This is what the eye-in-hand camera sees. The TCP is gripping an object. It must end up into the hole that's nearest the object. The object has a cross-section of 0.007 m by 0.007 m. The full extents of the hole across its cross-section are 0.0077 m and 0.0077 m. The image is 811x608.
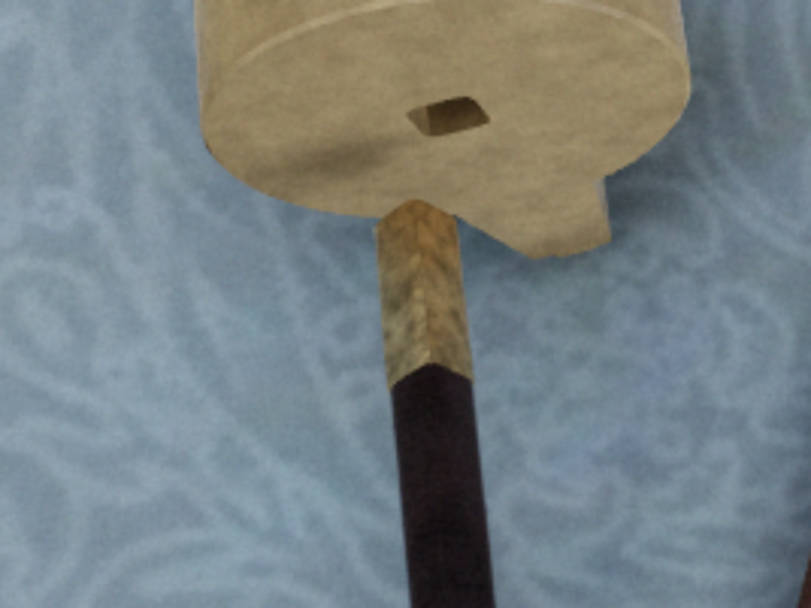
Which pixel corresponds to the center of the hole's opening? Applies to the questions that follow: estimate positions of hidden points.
(448, 117)
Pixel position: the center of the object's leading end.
(414, 217)
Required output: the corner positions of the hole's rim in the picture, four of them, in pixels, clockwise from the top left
(401, 111), (469, 94), (494, 122), (427, 139)
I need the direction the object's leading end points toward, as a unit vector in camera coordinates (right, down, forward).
[-0.13, -0.75, 0.65]
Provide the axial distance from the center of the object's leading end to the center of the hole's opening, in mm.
9.9 mm
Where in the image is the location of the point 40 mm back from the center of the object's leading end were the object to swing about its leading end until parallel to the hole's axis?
(448, 585)
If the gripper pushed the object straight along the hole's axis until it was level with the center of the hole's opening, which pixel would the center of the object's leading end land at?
(406, 134)
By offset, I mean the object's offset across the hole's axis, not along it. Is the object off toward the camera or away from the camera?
away from the camera
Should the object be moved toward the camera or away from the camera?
toward the camera
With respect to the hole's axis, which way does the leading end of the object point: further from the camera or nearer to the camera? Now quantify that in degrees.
further, 15°
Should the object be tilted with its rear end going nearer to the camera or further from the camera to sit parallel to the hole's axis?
further
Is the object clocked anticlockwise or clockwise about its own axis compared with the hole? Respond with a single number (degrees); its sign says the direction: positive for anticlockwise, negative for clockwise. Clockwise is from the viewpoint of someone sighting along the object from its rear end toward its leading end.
24
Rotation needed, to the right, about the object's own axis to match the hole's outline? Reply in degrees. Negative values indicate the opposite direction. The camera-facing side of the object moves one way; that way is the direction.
24
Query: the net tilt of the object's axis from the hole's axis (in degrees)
15°
